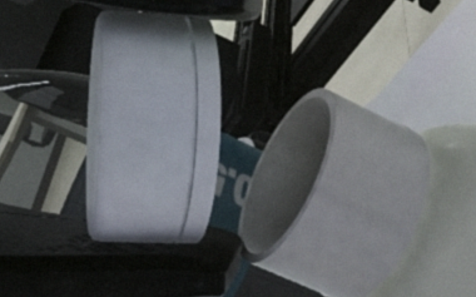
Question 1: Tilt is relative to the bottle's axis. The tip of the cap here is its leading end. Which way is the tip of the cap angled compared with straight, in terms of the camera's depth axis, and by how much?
Toward the camera, 2°

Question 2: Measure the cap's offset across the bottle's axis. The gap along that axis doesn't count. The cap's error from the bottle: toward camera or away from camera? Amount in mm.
Away from camera, 3 mm.

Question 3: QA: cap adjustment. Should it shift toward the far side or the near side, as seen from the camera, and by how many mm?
Near side, 3 mm

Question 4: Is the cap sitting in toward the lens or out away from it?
out

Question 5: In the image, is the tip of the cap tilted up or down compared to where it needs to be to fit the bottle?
up

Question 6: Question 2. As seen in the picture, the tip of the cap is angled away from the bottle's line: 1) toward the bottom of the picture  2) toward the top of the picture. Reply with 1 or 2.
2

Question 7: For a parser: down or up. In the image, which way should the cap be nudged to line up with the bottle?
down

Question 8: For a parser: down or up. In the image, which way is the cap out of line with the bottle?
up
